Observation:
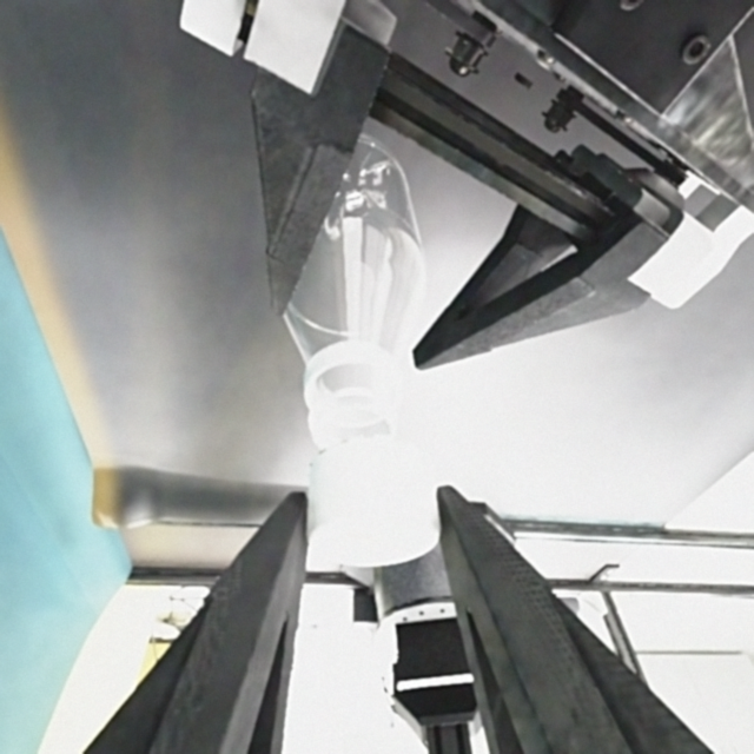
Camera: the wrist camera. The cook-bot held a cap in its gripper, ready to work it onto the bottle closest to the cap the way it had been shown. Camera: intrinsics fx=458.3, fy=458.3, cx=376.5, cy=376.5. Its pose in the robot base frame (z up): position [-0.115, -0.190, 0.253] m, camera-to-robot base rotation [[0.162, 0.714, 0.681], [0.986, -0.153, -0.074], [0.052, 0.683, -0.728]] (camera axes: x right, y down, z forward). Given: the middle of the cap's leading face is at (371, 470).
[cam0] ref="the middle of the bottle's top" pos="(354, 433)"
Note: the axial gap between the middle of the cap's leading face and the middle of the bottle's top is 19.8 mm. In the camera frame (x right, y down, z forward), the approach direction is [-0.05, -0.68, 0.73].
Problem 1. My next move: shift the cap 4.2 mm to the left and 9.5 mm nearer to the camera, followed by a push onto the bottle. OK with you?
No. That move goes the wrong way. Swing the cap's rear end 4.9° nearer to the camera, pivoting on its leading end. Shift the cap 4.2 mm to the left and 9.5 mm further from the camera. Then guide it straight on.
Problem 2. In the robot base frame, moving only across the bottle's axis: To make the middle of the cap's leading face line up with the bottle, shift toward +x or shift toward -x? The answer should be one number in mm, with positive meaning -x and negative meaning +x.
-8.6
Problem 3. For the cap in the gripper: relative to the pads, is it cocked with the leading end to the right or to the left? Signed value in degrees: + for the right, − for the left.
-0.3
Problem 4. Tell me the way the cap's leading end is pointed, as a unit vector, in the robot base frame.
[-0.08, 0.02, -1.00]
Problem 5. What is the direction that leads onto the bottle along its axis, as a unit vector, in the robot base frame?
[0.00, 0.00, -1.00]
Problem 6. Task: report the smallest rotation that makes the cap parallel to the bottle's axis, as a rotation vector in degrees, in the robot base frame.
[-1, -5, 0]
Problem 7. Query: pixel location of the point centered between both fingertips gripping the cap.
(371, 490)
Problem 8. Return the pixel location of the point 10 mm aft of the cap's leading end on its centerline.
(372, 507)
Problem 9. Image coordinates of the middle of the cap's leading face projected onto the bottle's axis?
(355, 492)
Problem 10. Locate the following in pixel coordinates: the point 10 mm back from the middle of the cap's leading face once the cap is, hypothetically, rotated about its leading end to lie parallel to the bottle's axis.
(372, 505)
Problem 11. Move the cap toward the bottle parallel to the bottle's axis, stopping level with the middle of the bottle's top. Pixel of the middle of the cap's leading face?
(368, 411)
